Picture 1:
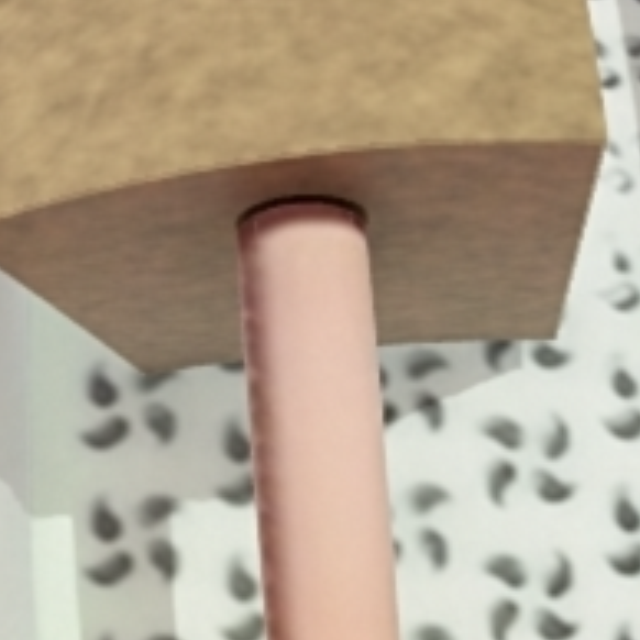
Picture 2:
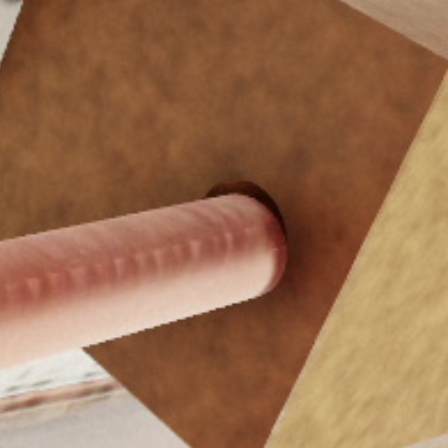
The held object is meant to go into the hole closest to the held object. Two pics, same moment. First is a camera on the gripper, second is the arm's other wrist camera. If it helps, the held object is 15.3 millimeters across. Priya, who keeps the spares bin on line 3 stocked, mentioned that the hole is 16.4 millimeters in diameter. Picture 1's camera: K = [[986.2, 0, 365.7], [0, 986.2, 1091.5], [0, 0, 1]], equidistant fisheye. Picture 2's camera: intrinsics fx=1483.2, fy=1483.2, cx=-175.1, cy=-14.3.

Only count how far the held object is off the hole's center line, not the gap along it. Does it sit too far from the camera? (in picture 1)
No.
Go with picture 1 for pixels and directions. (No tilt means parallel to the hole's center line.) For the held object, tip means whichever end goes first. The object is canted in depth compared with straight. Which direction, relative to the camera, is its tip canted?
Away from the camera
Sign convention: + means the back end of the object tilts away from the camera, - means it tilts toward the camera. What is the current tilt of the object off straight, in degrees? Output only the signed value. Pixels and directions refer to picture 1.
-4
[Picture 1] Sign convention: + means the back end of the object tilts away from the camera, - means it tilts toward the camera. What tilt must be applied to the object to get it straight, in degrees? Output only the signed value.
+4
